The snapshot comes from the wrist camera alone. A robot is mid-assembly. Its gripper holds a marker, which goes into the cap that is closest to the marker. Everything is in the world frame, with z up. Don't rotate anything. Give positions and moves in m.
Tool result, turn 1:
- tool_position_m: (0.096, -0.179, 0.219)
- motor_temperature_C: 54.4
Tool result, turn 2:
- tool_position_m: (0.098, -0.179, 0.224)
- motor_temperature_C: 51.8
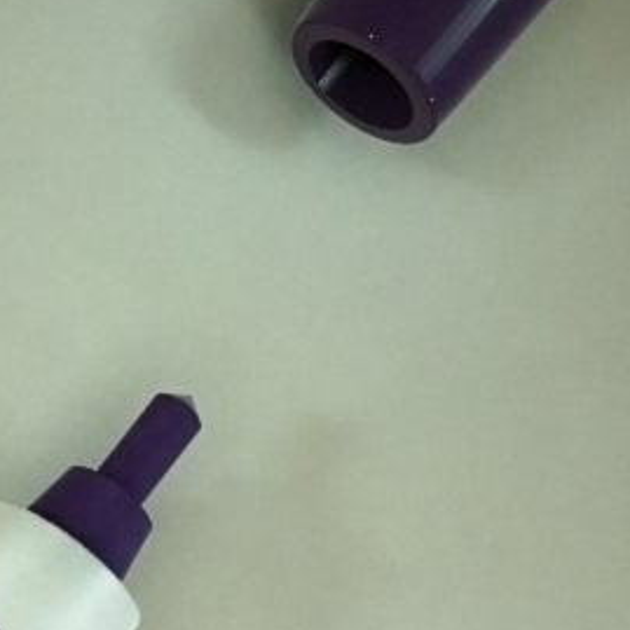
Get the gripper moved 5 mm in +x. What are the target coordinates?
(0.103, -0.179, 0.224)
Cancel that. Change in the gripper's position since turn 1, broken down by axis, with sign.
(0.002, 0.000, 0.005)
